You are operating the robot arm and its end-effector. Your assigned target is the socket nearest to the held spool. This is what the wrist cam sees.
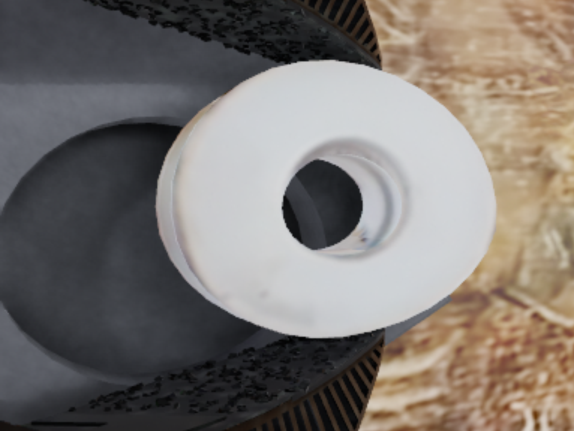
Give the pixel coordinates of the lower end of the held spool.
(314, 206)
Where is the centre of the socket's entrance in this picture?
(176, 255)
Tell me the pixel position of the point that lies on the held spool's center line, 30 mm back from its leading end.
(348, 206)
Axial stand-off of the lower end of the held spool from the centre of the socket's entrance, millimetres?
Unclear from nearly end-on: about 0 to 14 mm. A side view would help.
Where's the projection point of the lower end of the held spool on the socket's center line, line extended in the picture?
(180, 256)
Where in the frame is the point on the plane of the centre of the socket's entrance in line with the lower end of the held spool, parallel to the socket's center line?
(307, 206)
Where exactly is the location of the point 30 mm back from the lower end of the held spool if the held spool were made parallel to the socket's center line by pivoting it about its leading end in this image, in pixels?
(360, 206)
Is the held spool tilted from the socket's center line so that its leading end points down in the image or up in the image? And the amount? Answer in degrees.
0°
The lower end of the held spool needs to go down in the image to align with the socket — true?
yes
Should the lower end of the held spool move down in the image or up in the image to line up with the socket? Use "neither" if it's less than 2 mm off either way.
down
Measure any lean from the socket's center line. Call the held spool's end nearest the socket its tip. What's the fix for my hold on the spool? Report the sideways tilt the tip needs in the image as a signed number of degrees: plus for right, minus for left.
-4°
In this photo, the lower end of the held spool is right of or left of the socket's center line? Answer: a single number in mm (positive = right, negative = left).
23.6
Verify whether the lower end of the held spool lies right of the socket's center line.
yes
